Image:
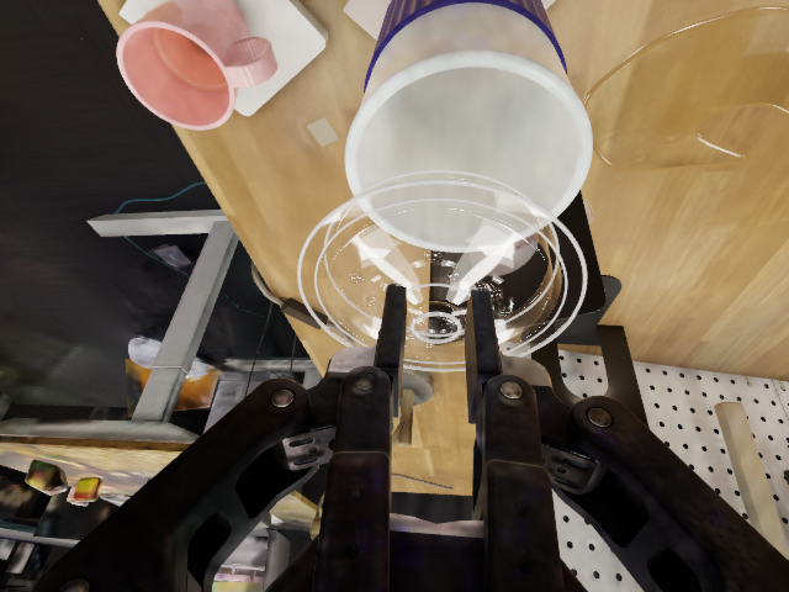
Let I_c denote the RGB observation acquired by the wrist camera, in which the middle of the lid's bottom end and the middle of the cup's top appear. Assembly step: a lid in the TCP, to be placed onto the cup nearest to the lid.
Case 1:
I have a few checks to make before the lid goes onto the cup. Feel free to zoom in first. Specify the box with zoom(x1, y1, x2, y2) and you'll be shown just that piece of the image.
zoom(290, 0, 730, 440)
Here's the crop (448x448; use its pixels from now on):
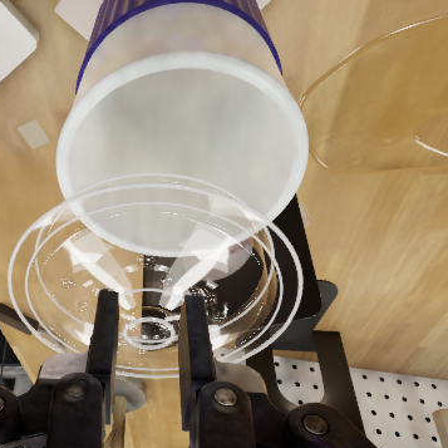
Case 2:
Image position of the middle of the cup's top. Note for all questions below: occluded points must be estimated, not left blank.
(177, 178)
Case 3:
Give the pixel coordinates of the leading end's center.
(151, 271)
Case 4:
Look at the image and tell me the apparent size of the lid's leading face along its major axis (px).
239 px
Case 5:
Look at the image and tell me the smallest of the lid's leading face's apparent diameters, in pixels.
168 px
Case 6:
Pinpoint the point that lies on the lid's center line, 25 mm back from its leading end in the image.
(148, 328)
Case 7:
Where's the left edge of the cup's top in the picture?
(57, 182)
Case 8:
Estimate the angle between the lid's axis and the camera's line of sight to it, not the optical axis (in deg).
46°
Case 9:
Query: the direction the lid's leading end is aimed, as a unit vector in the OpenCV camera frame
[0.09, -0.76, 0.64]
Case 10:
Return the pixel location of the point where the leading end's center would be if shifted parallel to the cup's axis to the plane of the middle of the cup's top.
(152, 206)
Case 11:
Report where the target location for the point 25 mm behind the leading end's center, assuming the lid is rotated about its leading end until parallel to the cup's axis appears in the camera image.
(149, 333)
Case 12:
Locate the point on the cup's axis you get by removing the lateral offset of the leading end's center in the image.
(178, 246)
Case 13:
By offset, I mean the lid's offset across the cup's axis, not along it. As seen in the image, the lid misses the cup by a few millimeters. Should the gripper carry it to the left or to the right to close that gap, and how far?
To the right, 9.3 mm
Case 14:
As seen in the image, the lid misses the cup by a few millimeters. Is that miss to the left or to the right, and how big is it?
To the left, 9.3 mm
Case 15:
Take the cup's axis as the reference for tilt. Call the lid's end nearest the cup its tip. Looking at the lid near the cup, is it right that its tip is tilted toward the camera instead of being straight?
No
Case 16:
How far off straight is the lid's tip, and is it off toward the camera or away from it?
5°, away from the camera
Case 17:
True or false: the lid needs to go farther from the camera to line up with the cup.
False
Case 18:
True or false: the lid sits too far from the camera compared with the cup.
True
